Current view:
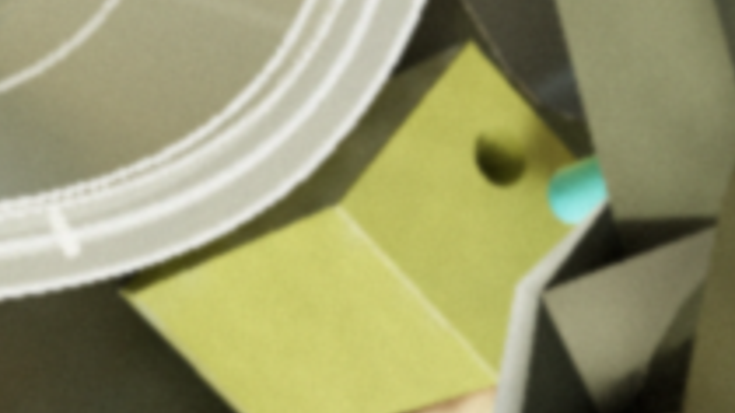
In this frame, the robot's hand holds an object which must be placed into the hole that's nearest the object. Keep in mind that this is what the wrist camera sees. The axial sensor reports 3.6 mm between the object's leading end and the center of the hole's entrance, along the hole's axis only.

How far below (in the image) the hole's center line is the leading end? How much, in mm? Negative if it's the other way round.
7.8

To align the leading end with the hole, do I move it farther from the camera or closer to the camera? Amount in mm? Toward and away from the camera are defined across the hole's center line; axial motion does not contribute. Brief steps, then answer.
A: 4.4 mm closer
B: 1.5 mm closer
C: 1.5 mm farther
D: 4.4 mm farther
Leading end at (567, 197), hole at (500, 156)
Gap along the axis ≈ 3.6 mm
Pushed straight in, it lands at (549, 204)
Its miss has a component of 27.5 px farther from the camera
Scale that way ≈ 6.23 px/mm
Offset = 27.5 / 6.23 = 4.4 mm
Final answer: A

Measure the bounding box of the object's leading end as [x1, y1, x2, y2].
[543, 169, 590, 226]

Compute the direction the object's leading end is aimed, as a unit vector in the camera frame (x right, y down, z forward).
[-0.61, 0.30, 0.73]

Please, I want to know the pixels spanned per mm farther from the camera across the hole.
6.3

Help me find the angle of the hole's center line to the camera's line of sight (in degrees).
39
